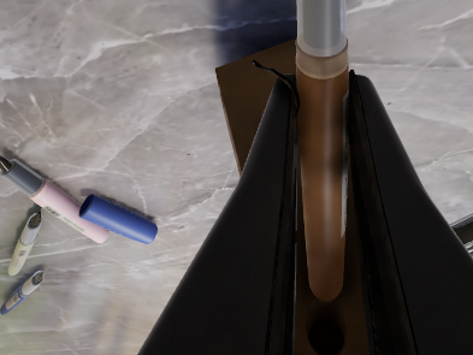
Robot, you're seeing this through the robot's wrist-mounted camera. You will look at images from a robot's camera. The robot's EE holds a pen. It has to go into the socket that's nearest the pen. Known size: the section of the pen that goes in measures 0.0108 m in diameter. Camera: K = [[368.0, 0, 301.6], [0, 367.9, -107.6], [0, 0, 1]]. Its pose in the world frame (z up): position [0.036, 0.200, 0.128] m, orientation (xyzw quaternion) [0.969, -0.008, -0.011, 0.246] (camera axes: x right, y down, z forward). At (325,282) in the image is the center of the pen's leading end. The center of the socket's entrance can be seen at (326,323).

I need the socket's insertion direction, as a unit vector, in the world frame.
[0.00, -1.00, 0.00]
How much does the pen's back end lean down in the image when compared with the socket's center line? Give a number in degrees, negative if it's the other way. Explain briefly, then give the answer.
Leading end at (325,282)
50 mm back along its center line: (323,147)
If it were straight, that would be at (328,197)
The difference has a component of 52.2 px up in the image
At about 4.9 px/mm, that's 52.2 / 4.9 = 10.7 mm
Its back end leans asin(10.7 / 50) = 12° that way, so its leading end points down in the image
Final answer: -12
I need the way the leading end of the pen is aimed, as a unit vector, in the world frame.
[0.01, -0.98, 0.21]
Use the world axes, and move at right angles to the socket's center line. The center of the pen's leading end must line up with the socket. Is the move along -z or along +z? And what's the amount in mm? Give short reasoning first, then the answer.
Move right ≈ -0.2 mm, along [1.00, 0.00, -0.02]
Move down in the image ≈ 7.2 mm, along [0.02, 0.00, 1.00]
z: -0.2 × -0.02 + 7.2 × 1.0 = 7.2 mm
Final answer: 7.2 mm +z
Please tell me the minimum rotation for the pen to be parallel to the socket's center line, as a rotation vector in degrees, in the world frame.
[12, 0, -1]
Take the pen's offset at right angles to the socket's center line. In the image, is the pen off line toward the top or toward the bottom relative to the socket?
Toward the top
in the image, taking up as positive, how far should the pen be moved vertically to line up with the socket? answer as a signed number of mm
-7.2 mm
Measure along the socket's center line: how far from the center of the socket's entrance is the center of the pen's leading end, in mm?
Unclear when looking along the axis: about 0 to 15 mm. A look from the side would help.
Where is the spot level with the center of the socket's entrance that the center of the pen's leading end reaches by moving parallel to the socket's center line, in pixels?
(325,285)
